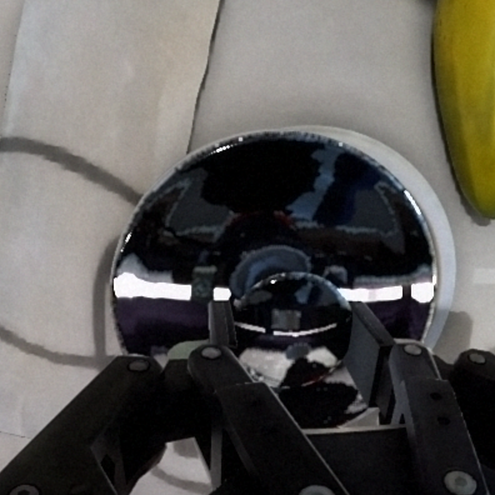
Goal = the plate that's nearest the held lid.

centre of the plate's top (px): (313, 302)
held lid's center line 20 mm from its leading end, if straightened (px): (286, 308)
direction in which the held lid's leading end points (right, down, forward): [-0.02, -0.39, 0.92]

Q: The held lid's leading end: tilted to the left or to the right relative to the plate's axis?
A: right

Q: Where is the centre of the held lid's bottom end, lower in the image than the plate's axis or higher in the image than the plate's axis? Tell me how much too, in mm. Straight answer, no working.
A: 8.4 mm higher

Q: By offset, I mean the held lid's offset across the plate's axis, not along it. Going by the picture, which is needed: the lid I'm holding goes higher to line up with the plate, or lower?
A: lower
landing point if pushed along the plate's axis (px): (271, 285)
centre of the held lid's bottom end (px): (274, 290)
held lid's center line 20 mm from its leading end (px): (282, 308)
